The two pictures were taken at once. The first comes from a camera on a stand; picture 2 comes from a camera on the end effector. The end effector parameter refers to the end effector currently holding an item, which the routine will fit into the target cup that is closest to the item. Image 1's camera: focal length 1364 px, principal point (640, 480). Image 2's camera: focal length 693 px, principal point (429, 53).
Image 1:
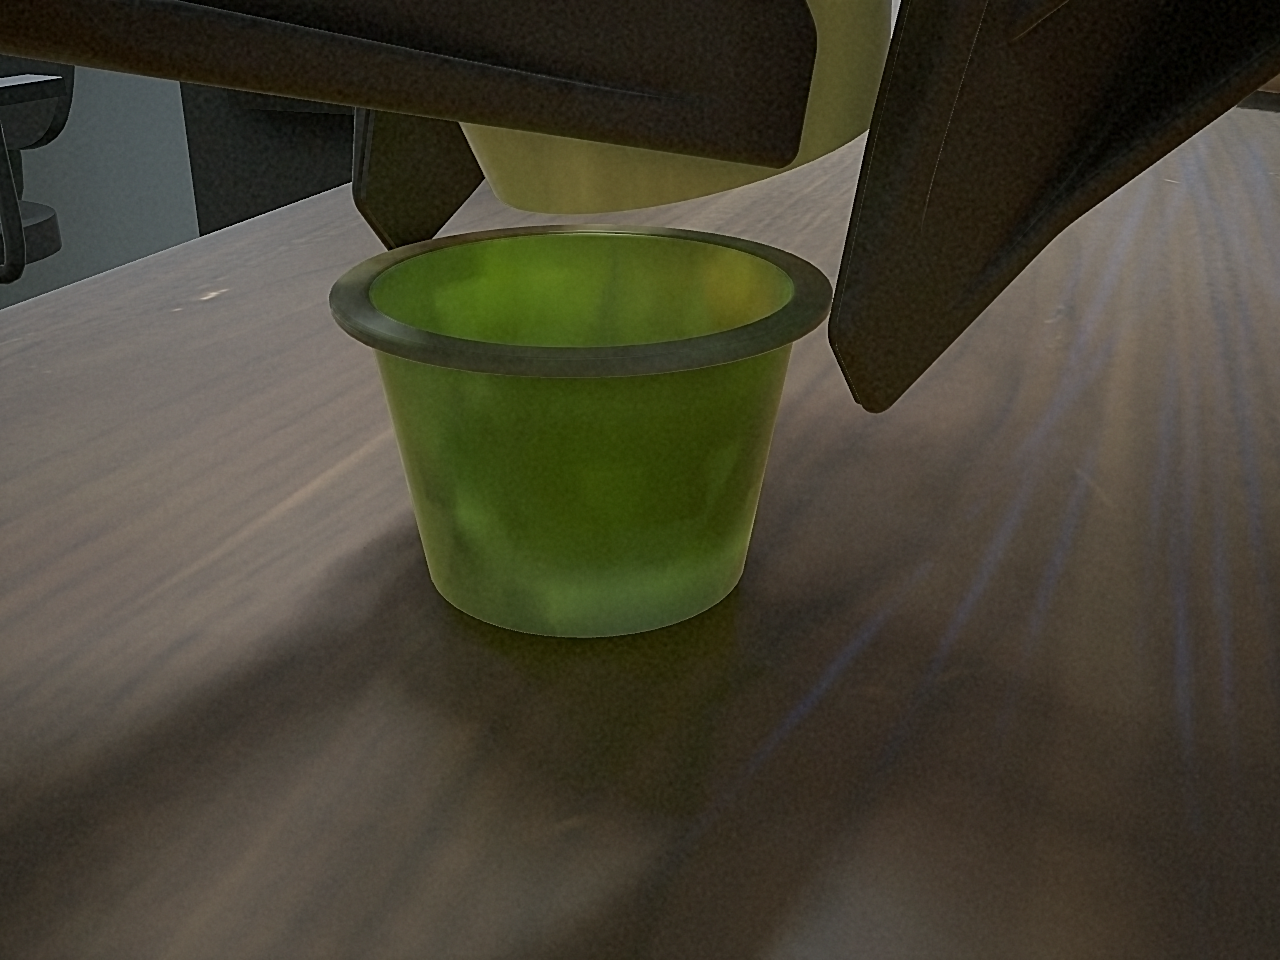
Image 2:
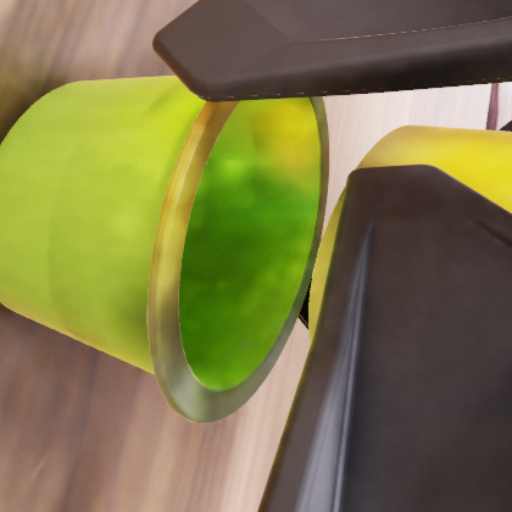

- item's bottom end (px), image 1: (686, 140)
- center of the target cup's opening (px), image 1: (582, 280)
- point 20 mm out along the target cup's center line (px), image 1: (579, 98)
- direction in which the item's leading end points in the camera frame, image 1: [0.22, 0.86, 0.47]
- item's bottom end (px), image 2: (382, 246)
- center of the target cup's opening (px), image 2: (266, 226)
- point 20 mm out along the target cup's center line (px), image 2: (387, 246)
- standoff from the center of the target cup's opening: 16 mm
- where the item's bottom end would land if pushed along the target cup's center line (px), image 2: (293, 232)
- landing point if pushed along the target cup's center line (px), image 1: (684, 290)
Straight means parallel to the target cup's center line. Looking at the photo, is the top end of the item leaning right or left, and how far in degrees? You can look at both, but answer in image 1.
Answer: Left, 13°
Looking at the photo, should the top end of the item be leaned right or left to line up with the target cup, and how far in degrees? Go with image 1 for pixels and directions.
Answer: Right, 13°
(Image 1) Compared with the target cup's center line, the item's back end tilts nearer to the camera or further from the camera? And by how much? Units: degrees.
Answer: nearer, 5°
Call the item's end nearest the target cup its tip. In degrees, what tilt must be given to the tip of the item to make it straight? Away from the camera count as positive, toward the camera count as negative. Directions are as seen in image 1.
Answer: -5°
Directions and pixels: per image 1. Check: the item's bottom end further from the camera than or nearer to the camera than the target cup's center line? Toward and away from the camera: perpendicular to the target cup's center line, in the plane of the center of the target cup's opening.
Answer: nearer
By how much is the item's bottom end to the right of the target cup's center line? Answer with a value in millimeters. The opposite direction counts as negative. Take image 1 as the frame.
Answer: +11
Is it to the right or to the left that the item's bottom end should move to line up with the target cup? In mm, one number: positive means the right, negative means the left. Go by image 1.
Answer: -11
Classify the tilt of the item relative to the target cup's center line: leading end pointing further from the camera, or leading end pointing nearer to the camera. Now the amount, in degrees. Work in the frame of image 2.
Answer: further, 11°
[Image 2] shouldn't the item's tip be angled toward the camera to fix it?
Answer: yes
